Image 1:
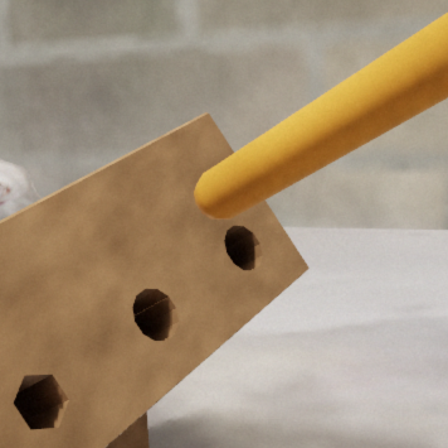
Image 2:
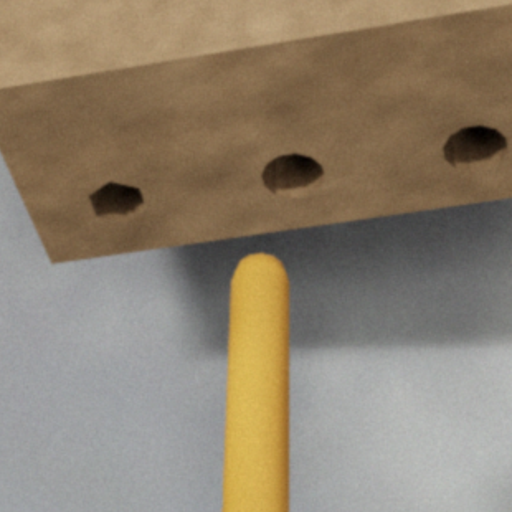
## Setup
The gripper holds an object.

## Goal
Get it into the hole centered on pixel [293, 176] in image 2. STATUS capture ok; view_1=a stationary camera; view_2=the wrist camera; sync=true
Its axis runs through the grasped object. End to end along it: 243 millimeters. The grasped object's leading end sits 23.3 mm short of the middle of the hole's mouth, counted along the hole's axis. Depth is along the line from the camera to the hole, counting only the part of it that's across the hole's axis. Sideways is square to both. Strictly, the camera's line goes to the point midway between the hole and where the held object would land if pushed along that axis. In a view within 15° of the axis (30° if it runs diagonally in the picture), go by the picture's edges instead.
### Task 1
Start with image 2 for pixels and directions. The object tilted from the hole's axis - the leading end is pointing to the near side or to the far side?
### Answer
near side

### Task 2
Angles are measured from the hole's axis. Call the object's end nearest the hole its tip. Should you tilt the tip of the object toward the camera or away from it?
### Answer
away

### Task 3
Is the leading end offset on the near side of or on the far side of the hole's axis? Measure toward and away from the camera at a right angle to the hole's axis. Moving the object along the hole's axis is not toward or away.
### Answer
near side

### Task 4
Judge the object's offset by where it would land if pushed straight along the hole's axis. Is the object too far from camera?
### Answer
No

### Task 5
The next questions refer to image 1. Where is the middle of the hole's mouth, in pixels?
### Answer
(156, 314)

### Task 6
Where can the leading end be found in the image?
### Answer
(211, 199)

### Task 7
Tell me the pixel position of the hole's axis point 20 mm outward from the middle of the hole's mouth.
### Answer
(245, 266)

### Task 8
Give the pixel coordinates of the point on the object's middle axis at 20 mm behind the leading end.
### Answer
(327, 128)

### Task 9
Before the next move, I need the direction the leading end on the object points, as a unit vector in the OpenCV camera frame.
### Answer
[-0.60, 0.34, 0.72]

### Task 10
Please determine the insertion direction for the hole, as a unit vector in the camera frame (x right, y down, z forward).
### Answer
[-0.60, 0.37, 0.71]

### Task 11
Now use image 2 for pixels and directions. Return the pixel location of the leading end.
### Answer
(260, 268)

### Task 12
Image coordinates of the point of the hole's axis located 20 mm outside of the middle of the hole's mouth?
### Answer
(294, 296)

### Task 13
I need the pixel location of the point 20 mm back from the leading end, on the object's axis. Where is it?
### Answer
(257, 412)

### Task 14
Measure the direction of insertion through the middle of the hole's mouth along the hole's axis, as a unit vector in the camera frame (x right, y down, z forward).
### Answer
[0.02, -0.75, 0.66]

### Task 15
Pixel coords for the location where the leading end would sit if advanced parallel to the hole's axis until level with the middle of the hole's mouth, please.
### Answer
(261, 125)

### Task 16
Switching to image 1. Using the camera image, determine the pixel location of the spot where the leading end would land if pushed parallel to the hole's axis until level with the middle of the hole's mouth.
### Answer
(110, 265)

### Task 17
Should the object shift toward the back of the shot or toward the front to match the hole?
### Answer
Toward the back

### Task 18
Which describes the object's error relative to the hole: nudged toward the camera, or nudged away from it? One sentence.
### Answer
It's nudged toward the camera.
